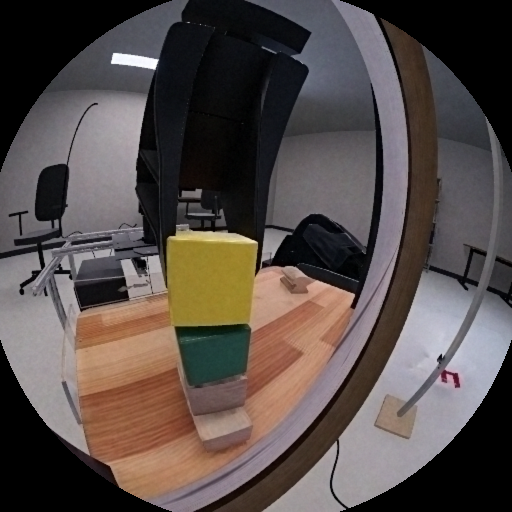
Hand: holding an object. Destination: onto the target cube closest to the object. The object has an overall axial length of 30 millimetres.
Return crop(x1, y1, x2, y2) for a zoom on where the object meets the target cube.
crop(150, 190, 330, 370)
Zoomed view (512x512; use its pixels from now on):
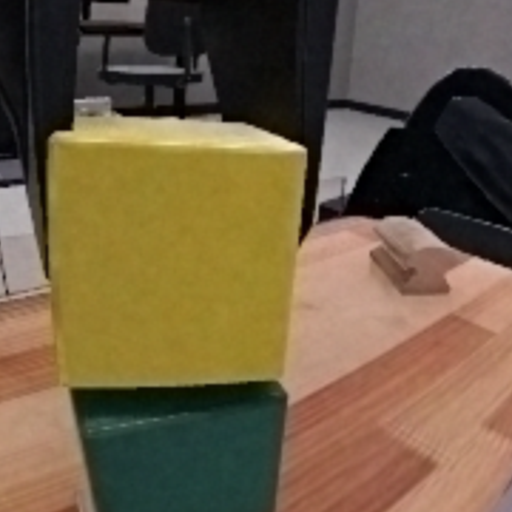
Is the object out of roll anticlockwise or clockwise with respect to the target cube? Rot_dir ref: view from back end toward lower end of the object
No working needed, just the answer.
Clockwise
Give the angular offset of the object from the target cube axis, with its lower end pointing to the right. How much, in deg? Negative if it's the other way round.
-2
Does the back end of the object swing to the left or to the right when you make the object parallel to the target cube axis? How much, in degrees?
2° left
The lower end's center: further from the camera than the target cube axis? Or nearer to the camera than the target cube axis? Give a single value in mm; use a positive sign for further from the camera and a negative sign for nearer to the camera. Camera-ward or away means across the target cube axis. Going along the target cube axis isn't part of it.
1
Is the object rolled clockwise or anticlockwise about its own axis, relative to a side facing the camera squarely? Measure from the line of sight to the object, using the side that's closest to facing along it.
Anticlockwise
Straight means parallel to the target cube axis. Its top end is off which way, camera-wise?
Away from the camera.
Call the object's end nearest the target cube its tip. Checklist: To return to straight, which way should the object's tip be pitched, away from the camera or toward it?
The tip should be pitched 5° away from the camera.
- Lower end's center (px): (162, 334)
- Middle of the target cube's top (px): (161, 352)
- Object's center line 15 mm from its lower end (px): (164, 236)
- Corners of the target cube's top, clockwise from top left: (57, 314), (217, 295), (294, 393), (79, 435)
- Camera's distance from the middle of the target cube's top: 7.9 cm
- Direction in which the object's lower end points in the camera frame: [-0.10, 0.98, 0.19]
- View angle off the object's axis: 62°
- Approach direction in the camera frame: [-0.09, 0.96, 0.27]
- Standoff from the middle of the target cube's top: 3 mm
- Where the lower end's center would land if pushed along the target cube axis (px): (163, 350)
